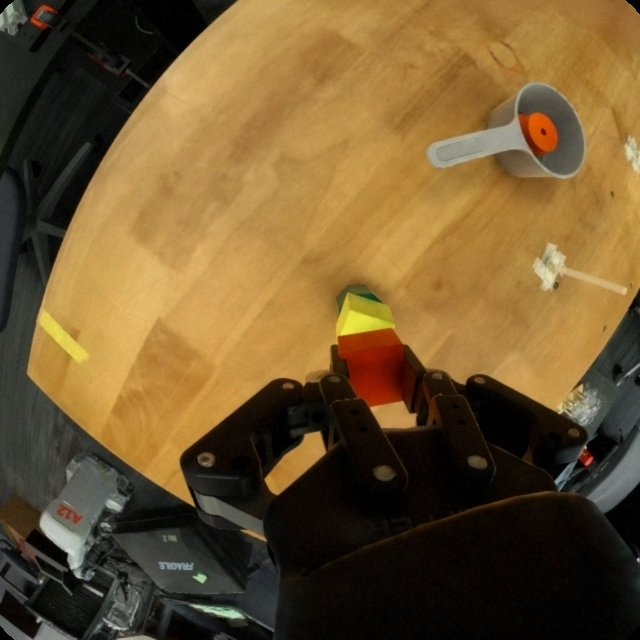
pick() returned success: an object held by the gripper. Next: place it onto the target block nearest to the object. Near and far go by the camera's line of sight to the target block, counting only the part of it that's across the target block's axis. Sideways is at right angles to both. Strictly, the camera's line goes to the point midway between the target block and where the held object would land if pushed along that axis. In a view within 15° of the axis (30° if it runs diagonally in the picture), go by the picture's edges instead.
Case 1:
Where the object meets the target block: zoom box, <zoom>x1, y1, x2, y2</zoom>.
<zoom>300, 270, 440, 410</zoom>
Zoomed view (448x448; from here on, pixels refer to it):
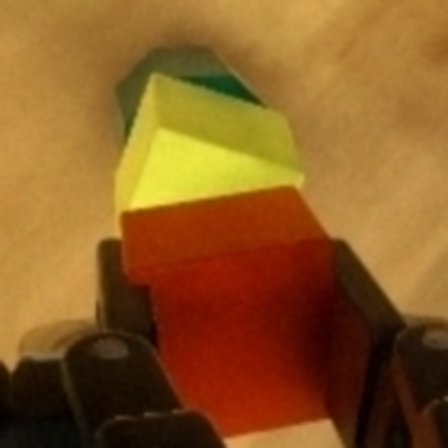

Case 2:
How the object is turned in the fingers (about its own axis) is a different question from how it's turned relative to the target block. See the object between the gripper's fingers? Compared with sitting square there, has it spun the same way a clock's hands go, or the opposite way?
It has spun the opposite way to a clock's hands, by 9°.

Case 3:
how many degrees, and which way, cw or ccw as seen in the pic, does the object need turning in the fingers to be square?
9° cw

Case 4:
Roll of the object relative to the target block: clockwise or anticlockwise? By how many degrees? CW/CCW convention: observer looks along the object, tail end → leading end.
anticlockwise, 27 degrees

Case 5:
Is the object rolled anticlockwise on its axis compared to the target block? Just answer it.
yes

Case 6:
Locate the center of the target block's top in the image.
(210, 210)

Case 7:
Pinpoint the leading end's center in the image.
(217, 277)

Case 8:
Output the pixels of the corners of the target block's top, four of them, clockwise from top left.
(156, 125), (307, 173), (259, 289), (112, 248)

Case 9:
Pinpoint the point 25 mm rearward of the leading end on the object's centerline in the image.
(243, 339)

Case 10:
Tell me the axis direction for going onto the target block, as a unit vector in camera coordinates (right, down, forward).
[-0.02, -0.30, 0.95]

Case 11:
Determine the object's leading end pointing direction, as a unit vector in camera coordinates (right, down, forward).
[-0.02, -0.28, 0.96]

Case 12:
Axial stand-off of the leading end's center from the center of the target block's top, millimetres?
31.6 mm

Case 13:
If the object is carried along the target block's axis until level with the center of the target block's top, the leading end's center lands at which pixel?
(192, 216)
